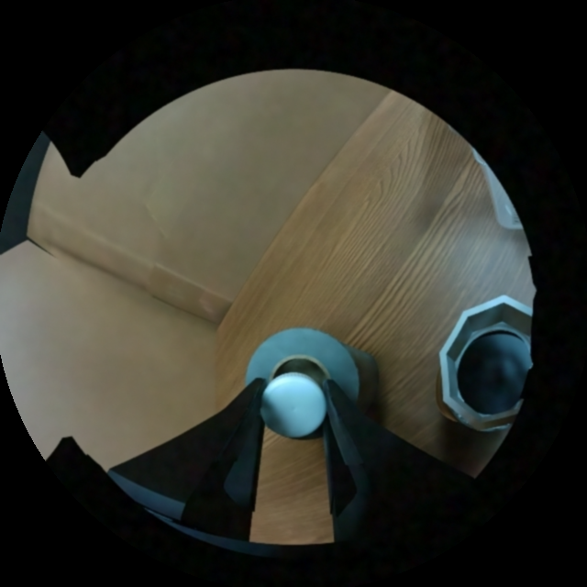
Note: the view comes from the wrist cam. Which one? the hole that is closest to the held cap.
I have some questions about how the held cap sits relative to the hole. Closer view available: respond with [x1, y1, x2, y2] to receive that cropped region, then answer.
[220, 320, 370, 470]
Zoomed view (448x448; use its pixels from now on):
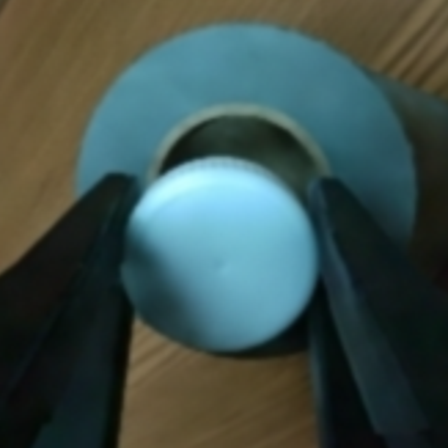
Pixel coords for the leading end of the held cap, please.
[220, 244]
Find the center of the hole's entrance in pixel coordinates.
[237, 197]
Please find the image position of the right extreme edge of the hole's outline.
[323, 198]
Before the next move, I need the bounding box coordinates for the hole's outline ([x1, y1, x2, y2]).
[156, 114, 322, 278]
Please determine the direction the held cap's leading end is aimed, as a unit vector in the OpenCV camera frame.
[0.00, 0.31, 0.95]
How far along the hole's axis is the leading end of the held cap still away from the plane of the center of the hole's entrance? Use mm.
10.8 mm
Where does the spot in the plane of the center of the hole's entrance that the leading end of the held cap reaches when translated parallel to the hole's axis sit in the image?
[234, 232]
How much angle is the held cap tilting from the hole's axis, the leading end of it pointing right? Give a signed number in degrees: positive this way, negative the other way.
-13.7
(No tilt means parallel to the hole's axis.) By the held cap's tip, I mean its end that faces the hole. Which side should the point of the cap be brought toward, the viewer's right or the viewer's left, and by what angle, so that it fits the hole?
The viewer's right, 13.7°
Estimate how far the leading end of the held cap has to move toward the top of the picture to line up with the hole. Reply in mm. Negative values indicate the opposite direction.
6.7
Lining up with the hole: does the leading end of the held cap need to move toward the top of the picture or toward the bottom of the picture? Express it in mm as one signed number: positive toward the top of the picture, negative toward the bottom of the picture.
6.7
